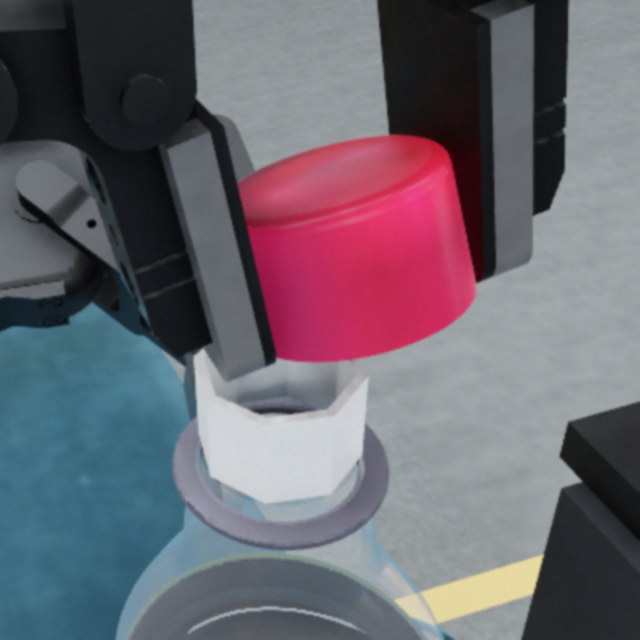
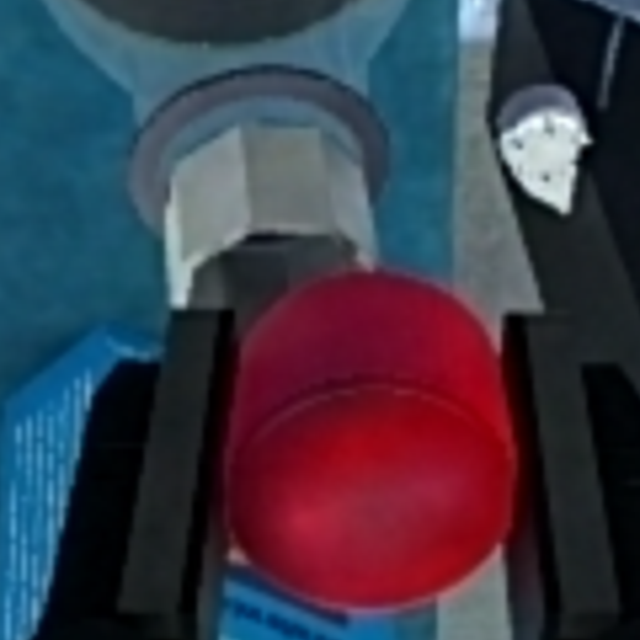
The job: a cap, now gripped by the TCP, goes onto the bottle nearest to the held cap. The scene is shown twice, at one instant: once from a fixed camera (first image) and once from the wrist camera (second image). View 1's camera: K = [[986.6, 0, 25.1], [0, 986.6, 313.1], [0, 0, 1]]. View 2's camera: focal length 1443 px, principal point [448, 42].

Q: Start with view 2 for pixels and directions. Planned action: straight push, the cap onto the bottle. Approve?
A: No. Swing the cap's back end 5.6° right and 18.7° away from the camera, pivoting on its leading end. Shift the cap 8.6 mm left and 5.3 mm toward the camera. Then guide it straight on.
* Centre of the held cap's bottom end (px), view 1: [356, 306]
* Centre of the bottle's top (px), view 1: [278, 366]
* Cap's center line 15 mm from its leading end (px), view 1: [331, 204]
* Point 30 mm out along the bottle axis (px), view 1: [280, 187]
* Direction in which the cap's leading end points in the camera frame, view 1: [0.33, 0.88, 0.34]
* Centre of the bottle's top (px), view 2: [276, 293]
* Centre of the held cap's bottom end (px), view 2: [368, 388]
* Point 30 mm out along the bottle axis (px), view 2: [305, 525]
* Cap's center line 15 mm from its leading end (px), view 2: [370, 474]
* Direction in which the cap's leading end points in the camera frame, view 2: [-0.07, -0.36, 0.93]
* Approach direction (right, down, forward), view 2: [-0.18, -0.63, 0.76]
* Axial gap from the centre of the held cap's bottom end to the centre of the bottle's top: 11.2 mm
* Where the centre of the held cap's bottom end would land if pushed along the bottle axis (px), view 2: [355, 311]
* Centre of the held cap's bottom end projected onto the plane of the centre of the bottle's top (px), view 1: [352, 368]
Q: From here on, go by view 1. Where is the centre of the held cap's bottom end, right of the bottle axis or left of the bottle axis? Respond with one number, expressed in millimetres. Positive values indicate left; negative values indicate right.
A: -10.1
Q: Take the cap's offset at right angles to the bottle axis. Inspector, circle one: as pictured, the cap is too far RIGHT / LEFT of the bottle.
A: Right
